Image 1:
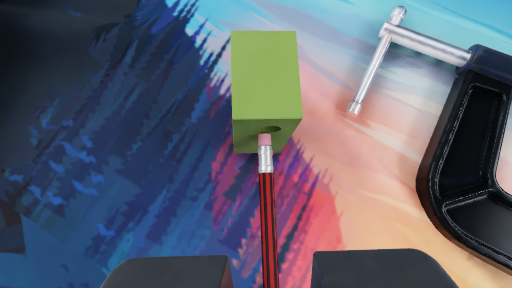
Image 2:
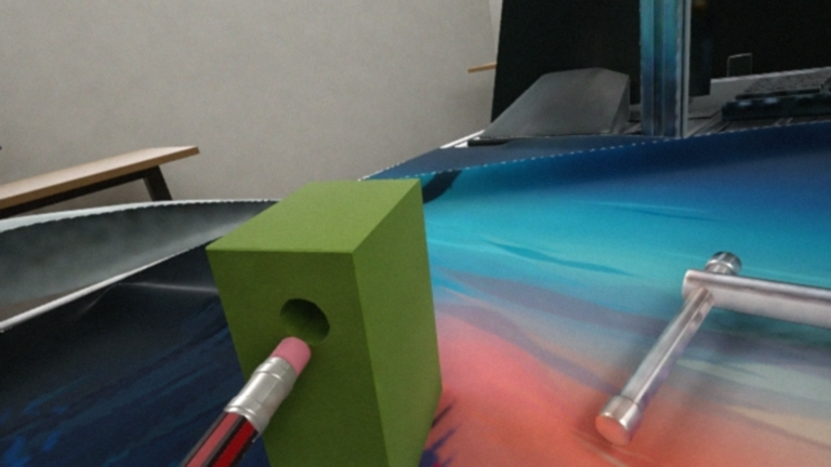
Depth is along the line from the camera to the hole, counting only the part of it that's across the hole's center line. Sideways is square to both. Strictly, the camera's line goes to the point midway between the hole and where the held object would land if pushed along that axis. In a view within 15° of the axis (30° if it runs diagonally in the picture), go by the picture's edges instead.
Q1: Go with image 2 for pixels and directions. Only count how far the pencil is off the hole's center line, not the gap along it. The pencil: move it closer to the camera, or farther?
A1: Closer
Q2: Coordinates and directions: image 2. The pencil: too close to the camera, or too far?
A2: Too far
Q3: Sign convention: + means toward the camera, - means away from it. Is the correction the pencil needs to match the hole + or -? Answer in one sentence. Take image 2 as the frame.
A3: The correction is +.
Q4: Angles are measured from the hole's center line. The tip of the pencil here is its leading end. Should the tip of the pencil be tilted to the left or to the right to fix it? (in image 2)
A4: The tip should be tilted to the right.
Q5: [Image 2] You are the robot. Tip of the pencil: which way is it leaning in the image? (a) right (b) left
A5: b
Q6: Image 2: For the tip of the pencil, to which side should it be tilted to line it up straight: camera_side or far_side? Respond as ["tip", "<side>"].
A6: ["tip", "far_side"]
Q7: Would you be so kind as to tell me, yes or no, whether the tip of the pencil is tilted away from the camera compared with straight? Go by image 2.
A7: No
